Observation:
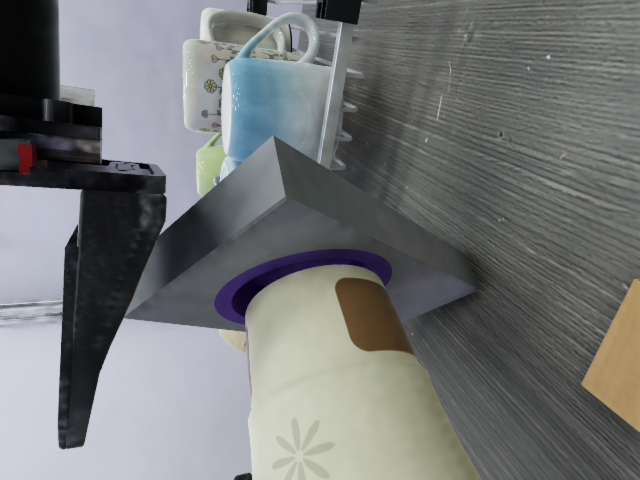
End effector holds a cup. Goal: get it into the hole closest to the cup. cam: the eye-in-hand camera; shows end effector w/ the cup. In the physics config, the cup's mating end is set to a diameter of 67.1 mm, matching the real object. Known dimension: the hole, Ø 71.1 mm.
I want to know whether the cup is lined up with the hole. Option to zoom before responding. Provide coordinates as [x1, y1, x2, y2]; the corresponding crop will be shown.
[170, 150, 500, 480]
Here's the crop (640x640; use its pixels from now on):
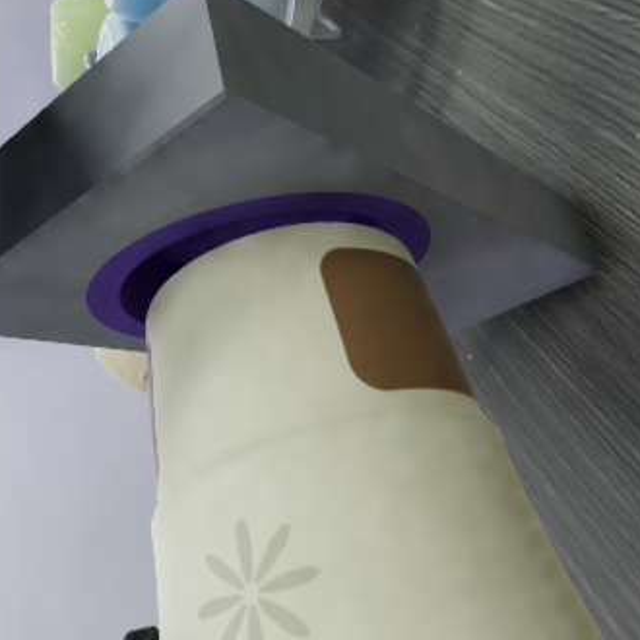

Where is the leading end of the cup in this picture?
x=283, y=294

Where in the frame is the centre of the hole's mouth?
x=263, y=279

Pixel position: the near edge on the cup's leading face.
x=269, y=222

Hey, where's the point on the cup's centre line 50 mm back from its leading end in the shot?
x=335, y=512

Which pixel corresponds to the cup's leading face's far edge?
x=293, y=348

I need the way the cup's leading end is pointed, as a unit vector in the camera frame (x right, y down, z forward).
[-0.21, -0.77, 0.60]

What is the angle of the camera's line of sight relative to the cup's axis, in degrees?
62°

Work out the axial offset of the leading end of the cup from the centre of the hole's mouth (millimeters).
8 mm

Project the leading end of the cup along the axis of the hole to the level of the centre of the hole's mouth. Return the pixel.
x=276, y=265

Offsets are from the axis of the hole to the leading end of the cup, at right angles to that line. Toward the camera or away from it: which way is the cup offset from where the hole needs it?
Toward

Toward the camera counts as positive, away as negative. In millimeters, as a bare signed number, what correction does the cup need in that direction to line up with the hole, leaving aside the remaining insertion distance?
-7

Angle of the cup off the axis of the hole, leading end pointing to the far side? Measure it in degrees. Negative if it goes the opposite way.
8

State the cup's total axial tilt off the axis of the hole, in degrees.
8°
